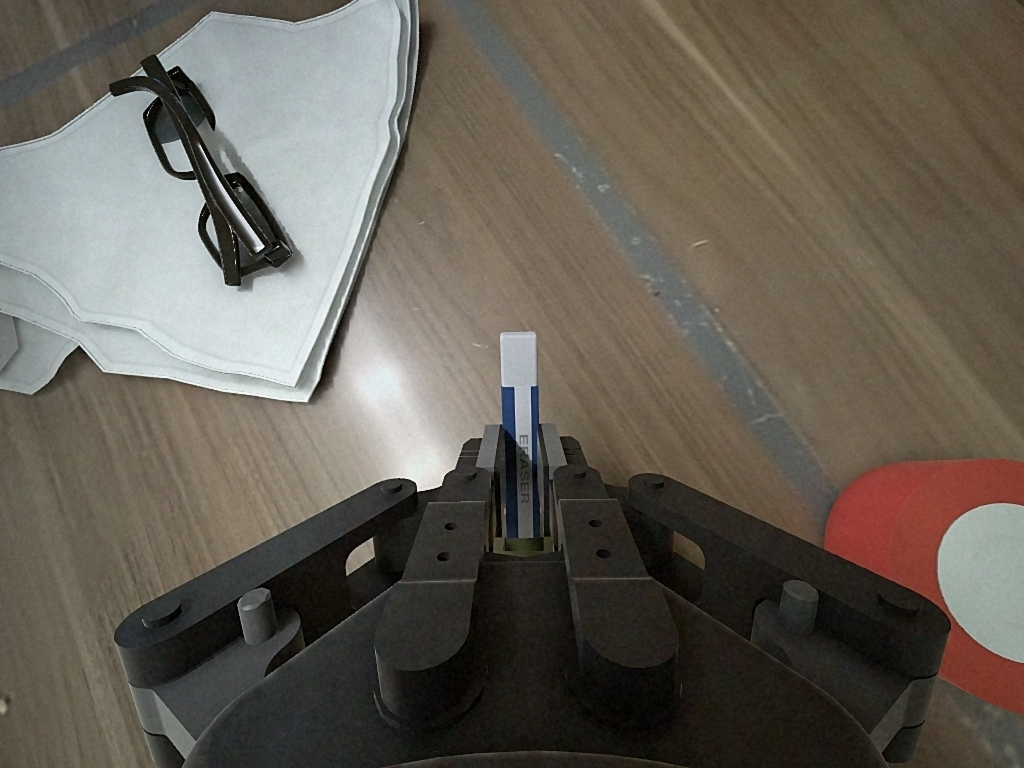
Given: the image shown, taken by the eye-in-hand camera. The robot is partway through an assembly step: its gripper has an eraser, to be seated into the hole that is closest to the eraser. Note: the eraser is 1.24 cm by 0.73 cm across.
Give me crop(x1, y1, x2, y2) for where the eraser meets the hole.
crop(460, 420, 630, 590)
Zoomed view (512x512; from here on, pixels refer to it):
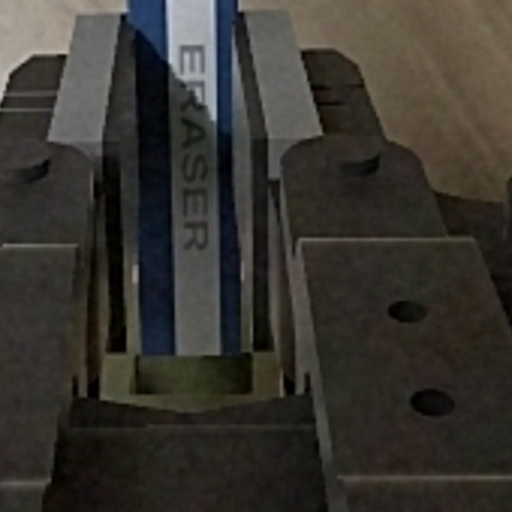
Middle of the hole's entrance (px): [191, 373]
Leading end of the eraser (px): [190, 340]
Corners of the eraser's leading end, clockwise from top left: [140, 324], [238, 321], [242, 356], [140, 359]
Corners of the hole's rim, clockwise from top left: [134, 353], [252, 352], [252, 394], [128, 395]
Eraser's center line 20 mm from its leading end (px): [186, 194]
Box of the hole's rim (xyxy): [128, 352, 252, 395]
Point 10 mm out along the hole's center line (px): [188, 299]
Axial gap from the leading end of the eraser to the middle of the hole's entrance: 0.7 cm
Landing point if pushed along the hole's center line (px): [192, 392]
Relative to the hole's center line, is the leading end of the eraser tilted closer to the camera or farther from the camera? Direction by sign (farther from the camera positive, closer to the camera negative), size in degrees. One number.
7
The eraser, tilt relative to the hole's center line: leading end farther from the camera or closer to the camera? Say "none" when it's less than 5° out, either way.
Farther
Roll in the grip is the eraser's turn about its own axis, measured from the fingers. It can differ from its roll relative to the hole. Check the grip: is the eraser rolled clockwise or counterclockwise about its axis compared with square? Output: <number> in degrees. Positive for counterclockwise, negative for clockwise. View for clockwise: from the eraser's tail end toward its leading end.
1
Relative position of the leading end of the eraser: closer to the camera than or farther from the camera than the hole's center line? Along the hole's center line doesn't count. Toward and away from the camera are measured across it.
Closer
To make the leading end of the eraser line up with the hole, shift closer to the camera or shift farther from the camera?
Farther
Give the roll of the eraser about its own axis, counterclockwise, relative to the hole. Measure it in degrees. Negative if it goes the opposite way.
3
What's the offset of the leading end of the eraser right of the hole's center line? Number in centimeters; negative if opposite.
0.0
